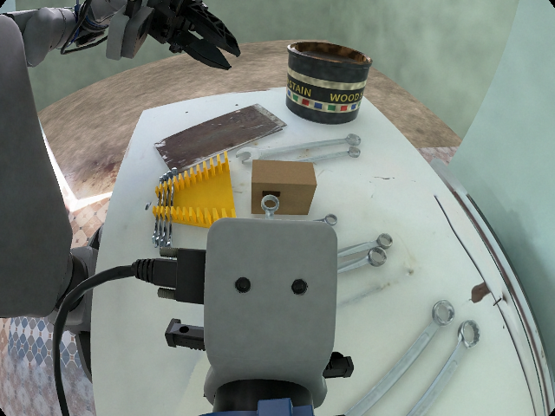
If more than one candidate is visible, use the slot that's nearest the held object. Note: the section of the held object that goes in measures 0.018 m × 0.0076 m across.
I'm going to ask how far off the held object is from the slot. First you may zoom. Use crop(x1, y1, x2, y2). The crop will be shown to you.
crop(220, 130, 320, 230)
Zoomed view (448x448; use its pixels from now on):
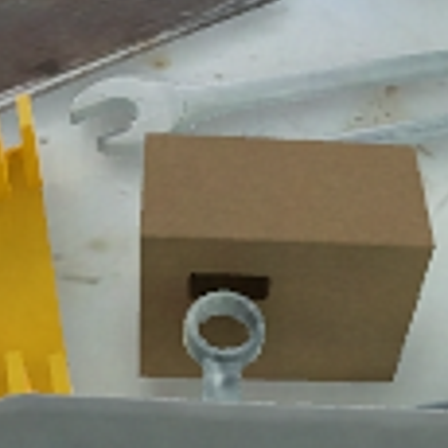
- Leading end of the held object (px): [225, 297]
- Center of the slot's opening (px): [228, 287]
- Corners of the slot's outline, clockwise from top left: [187, 272], [272, 275], [268, 300], [185, 298]
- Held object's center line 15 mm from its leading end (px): [222, 354]
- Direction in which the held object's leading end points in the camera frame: [0.03, -0.86, 0.51]
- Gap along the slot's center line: 3.1 mm
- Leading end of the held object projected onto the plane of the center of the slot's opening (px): [225, 287]
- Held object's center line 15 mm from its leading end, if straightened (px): [226, 349]
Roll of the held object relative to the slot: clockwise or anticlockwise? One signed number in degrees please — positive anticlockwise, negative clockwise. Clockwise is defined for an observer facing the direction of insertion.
-0.7
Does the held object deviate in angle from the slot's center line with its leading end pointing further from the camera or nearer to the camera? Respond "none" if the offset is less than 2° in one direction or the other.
Nearer
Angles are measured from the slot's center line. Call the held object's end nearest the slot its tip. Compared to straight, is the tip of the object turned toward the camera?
Yes
